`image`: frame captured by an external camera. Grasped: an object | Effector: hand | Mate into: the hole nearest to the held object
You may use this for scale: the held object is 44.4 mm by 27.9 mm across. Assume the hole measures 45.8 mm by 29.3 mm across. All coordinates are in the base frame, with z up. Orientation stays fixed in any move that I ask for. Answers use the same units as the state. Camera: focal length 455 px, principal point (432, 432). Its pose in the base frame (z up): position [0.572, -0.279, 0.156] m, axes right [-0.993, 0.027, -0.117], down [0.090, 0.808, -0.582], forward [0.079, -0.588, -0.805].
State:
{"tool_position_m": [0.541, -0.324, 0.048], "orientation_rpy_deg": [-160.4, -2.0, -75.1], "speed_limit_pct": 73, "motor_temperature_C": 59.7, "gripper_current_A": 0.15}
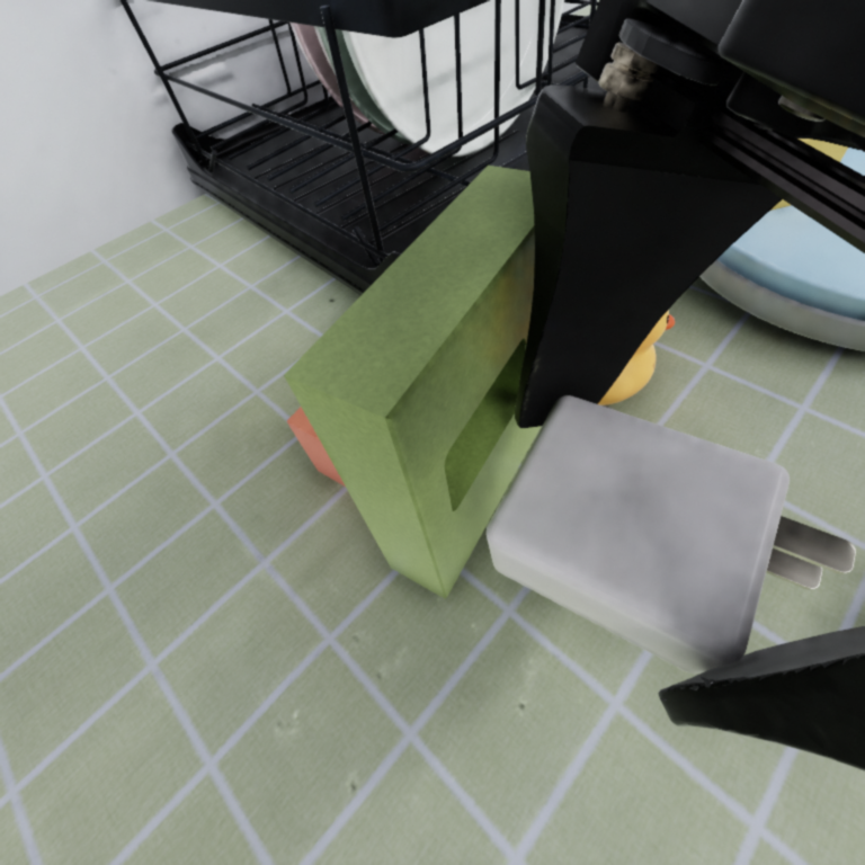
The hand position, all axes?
[0.541, -0.324, 0.048]
